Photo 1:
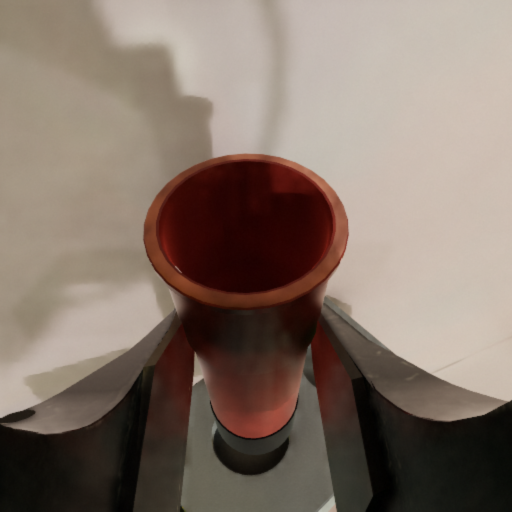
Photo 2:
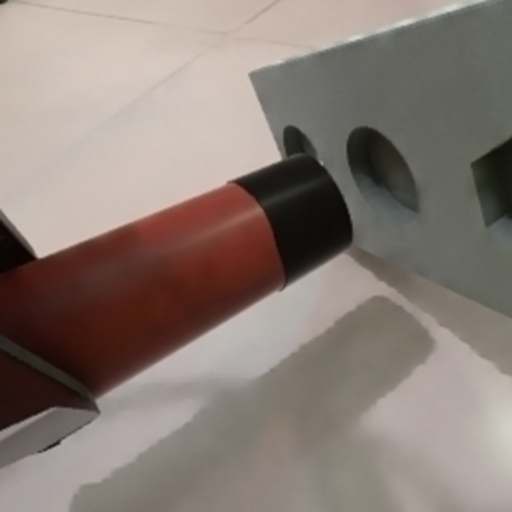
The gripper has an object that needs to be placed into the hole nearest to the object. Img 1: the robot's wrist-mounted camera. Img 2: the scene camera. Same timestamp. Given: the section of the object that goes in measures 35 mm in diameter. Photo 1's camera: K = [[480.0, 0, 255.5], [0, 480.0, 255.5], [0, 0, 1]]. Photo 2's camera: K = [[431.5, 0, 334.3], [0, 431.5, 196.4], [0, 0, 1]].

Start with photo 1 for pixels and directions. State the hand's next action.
Tilt the object's tail end 4.2 degrees away from the camera, pivoting on its leading end. Move the object 3 mm left. Then guide it straight in.
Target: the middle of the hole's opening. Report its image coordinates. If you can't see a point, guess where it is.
(250, 434)
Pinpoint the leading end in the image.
(254, 413)
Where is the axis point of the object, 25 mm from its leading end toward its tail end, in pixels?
(254, 392)
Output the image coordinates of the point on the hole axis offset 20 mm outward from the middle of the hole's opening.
(249, 416)
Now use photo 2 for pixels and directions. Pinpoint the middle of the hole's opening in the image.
(379, 178)
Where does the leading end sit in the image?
(319, 203)
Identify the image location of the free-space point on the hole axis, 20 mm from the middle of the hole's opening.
(331, 205)
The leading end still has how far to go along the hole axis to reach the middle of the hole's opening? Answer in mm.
23 mm
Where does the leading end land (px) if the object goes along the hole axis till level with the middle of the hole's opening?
(375, 173)
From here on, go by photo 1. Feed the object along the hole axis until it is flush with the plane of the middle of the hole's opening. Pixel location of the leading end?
(255, 433)
